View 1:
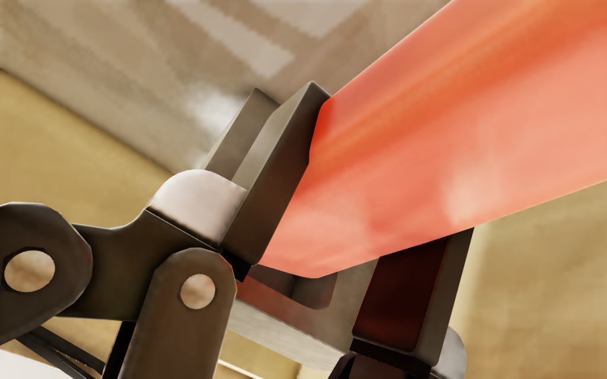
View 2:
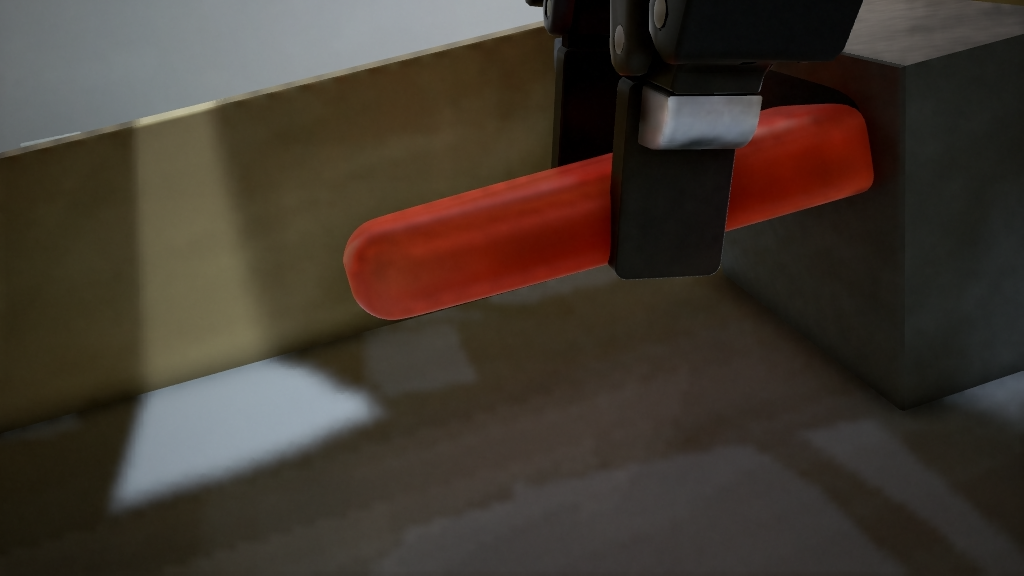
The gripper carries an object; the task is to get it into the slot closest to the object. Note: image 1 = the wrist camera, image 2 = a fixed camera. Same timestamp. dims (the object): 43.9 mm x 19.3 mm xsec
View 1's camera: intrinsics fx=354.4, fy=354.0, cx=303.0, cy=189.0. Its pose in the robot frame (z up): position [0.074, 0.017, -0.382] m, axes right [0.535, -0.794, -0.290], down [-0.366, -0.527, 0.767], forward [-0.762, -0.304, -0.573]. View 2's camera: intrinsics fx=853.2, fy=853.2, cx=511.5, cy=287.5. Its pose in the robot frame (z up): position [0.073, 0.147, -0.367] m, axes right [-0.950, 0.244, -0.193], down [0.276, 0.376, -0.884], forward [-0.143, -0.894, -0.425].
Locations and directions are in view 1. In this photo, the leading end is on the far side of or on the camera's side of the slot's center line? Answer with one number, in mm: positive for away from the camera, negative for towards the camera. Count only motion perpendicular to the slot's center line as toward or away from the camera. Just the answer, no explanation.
0
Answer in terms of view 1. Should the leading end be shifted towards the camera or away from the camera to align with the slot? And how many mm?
0 mm
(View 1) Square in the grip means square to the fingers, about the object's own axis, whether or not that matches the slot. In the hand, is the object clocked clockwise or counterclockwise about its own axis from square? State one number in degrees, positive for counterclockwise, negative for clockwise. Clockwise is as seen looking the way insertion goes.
12
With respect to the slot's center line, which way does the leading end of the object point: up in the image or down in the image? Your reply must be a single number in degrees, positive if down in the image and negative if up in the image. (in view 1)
0
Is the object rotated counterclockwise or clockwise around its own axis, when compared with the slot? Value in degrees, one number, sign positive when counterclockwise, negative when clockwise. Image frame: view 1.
13
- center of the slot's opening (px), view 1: (280, 257)
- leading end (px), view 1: (272, 238)
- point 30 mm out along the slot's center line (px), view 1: (335, 232)
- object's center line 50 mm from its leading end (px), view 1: (377, 180)
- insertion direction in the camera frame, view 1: [-0.53, 0.37, 0.76]
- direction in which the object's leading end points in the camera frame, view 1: [-0.54, 0.37, 0.76]
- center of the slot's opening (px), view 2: (801, 124)
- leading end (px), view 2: (814, 147)
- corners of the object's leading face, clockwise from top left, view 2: (759, 107), (865, 100), (880, 196), (773, 183)
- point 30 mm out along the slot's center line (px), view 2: (679, 158)
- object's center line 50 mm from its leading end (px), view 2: (604, 205)
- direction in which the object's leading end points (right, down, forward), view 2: [0.95, -0.28, 0.14]
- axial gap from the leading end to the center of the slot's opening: 0 mm
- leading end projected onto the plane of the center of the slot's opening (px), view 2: (815, 146)
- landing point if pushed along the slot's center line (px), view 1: (271, 239)
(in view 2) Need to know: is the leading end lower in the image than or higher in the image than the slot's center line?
lower
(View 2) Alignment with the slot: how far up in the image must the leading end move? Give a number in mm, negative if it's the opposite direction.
6
